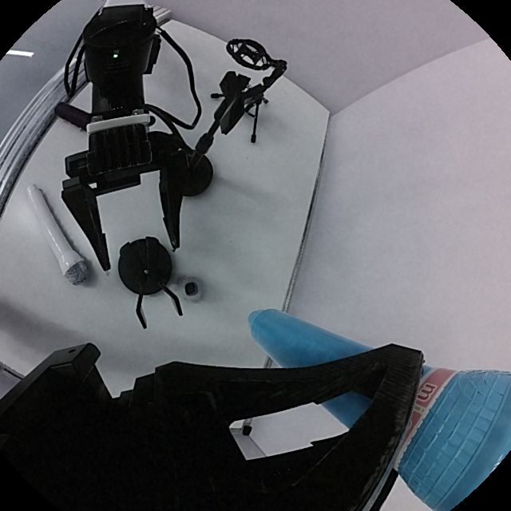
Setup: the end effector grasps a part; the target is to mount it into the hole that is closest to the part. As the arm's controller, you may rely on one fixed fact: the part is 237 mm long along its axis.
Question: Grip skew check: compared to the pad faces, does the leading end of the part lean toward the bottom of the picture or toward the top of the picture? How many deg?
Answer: 0 degrees
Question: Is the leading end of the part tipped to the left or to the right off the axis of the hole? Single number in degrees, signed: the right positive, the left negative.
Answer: 10
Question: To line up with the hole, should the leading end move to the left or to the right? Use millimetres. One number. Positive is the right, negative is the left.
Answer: -10.4
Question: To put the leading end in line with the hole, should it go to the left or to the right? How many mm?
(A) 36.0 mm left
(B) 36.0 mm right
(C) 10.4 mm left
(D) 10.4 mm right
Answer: C
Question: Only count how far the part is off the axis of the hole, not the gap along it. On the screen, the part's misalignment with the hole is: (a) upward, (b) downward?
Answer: (b) downward
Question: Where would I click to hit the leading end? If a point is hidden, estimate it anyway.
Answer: (255, 318)
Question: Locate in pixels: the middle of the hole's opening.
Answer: (191, 289)
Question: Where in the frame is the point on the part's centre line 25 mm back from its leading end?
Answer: (265, 324)
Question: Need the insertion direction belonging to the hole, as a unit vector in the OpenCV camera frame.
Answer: [-0.48, 0.05, 0.88]
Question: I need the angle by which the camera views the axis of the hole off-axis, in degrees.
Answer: 13
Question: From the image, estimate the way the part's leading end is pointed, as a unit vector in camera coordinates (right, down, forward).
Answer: [-0.32, 0.04, 0.95]
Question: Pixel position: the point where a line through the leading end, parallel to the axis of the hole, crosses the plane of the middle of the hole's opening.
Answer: (196, 292)
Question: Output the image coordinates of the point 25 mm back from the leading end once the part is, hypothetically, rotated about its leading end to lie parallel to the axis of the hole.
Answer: (269, 323)
